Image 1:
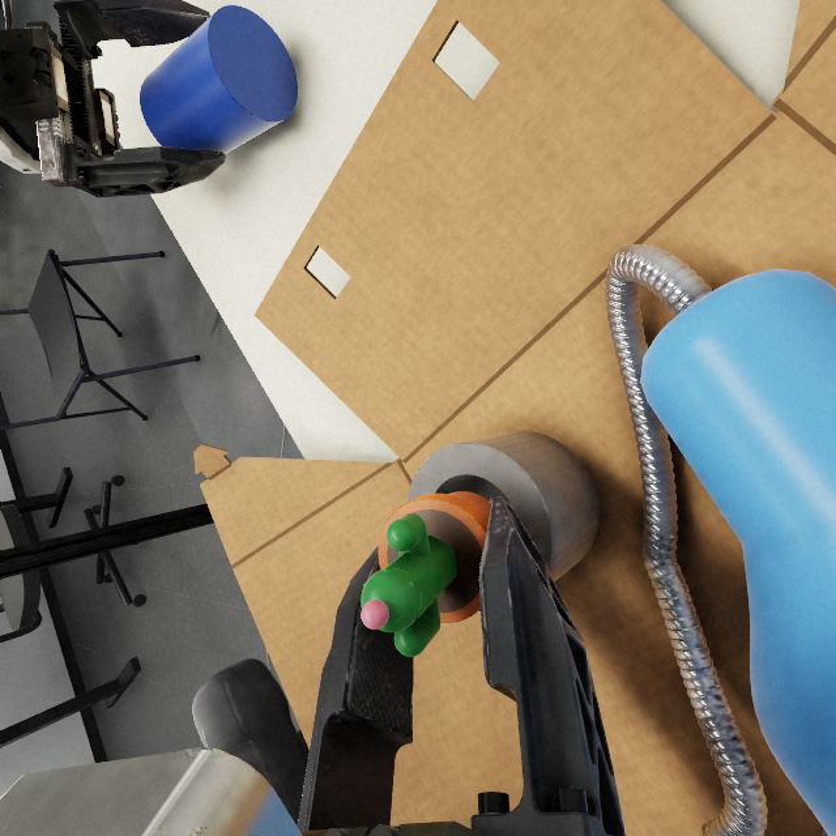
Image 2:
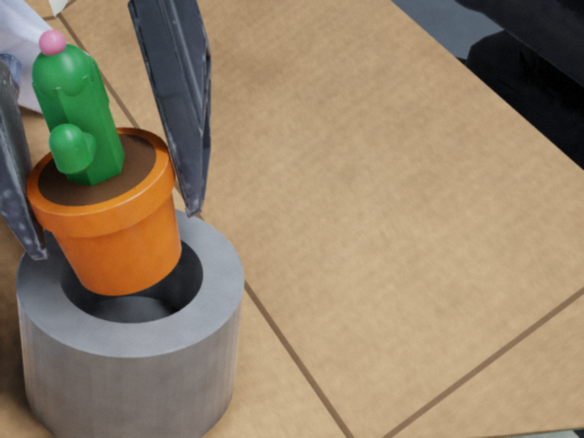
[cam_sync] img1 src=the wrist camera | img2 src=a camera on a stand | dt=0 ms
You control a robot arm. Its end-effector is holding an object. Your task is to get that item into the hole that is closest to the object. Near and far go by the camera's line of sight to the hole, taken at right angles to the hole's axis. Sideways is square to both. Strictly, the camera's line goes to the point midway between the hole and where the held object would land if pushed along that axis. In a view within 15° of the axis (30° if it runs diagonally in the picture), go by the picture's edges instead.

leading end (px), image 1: [466, 531]
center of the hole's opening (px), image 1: [471, 528]
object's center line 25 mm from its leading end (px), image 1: [439, 556]
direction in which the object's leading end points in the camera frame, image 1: [0.40, -0.07, 0.91]
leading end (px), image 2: [129, 260]
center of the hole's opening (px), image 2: [131, 272]
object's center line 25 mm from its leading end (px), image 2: [101, 181]
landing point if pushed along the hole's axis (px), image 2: [129, 272]
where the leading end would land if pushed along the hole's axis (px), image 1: [473, 528]

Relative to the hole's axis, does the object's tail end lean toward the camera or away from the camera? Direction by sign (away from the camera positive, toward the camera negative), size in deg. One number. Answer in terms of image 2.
3

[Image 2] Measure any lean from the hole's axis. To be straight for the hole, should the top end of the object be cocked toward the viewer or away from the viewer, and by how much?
Toward the viewer, 3°

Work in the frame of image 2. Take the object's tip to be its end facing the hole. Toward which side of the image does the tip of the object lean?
Right

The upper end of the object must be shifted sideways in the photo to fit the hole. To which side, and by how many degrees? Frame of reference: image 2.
Right, 15°
